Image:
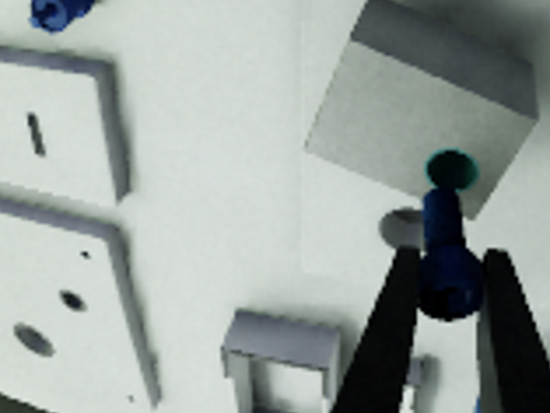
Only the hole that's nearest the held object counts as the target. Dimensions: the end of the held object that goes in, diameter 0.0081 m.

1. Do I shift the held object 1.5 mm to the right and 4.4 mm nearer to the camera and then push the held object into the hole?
Not yet. Swing the held object's back end 9° to the left, pivoting on its leading end. Then make that move, and guide it straight in.
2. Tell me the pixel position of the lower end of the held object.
[440, 200]
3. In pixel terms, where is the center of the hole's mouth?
[451, 171]
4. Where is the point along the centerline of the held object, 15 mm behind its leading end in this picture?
[445, 249]
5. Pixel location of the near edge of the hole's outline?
[453, 150]
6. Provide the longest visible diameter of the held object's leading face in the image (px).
39 px
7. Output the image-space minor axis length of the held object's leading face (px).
29 px
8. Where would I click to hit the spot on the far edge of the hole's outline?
[449, 190]
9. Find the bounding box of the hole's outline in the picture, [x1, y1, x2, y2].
[426, 150, 476, 190]
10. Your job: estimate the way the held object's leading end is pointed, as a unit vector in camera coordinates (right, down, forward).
[-0.02, -0.52, 0.85]
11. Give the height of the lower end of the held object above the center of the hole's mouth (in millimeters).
4.9 mm
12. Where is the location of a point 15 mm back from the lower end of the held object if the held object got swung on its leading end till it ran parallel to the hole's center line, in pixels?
[434, 247]
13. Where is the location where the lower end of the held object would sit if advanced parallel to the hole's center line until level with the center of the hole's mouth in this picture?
[442, 186]
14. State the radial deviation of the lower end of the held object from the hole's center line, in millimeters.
4.6 mm
